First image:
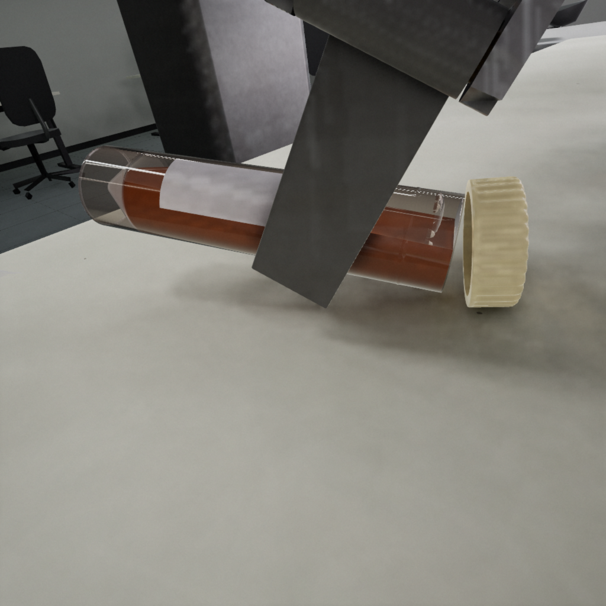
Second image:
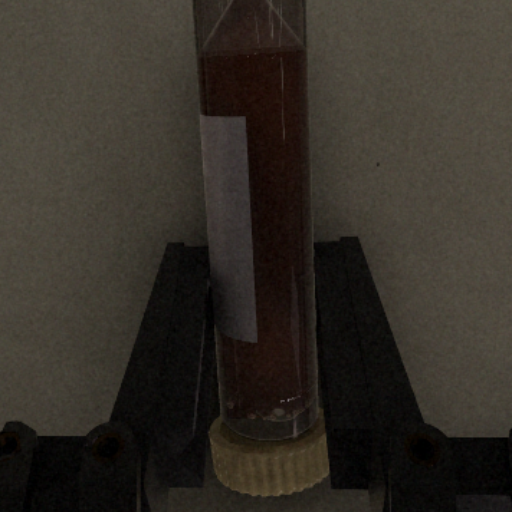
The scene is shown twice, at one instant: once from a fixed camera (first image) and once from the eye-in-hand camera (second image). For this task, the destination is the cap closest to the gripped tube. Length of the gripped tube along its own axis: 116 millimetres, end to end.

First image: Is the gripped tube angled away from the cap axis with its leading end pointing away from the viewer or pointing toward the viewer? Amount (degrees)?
away, 1 degree

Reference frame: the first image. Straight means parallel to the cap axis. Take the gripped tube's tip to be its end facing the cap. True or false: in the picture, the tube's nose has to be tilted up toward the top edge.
True

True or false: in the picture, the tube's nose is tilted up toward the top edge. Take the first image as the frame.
False
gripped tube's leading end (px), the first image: (452, 244)
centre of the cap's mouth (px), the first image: (467, 244)
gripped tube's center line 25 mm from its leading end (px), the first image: (364, 229)
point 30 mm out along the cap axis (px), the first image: (358, 248)
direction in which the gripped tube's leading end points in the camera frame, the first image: [0.94, 0.22, -0.25]
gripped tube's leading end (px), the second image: (269, 410)
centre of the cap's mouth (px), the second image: (269, 423)
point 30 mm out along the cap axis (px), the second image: (255, 319)
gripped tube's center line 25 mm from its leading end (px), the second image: (265, 329)
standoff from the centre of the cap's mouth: 0.4 cm
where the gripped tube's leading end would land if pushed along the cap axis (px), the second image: (270, 423)
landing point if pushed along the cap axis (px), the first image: (467, 243)
